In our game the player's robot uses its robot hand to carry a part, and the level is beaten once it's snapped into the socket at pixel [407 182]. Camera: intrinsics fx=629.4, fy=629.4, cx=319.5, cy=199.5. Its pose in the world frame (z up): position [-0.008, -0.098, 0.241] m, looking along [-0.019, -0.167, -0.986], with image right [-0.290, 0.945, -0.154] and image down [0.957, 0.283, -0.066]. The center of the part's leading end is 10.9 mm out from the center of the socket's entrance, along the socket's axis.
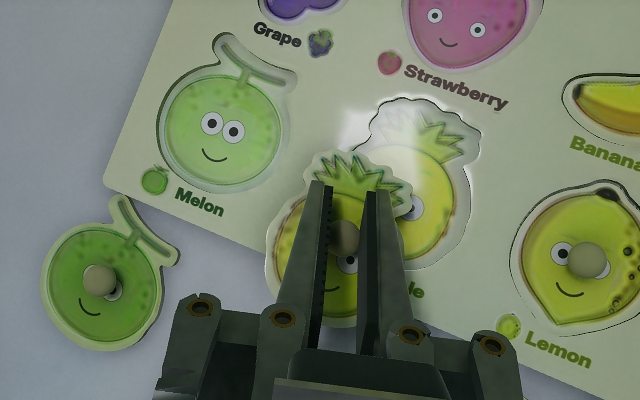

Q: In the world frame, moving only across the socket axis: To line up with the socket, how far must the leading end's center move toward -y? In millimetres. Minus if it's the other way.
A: -17.2

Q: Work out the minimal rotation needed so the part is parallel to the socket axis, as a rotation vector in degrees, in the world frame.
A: [9, 8, 0]

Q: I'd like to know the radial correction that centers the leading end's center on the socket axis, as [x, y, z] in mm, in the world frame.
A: [-26.4, 17.2, 0.0]

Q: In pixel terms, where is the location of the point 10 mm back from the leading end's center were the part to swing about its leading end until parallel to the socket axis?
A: (336, 236)

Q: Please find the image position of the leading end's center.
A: (339, 237)

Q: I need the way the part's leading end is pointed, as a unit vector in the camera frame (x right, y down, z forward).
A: [-0.04, 0.16, 0.99]

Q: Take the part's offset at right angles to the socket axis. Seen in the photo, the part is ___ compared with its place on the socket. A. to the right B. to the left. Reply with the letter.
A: B

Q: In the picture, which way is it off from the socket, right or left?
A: left

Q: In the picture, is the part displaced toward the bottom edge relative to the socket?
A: Yes

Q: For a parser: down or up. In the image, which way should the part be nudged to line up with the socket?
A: up

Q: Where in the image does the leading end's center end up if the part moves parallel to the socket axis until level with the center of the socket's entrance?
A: (343, 237)

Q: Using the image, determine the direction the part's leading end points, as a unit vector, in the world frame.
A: [0.14, -0.16, -0.98]

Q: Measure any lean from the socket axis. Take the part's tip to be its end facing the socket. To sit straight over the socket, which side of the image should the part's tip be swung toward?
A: Right

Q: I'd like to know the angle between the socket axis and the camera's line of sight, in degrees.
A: 5

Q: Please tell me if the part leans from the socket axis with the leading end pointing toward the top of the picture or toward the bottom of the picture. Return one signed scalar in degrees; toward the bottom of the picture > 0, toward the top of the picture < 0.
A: 5

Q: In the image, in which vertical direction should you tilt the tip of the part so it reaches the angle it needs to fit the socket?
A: Up

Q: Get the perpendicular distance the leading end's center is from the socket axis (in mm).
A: 31.5
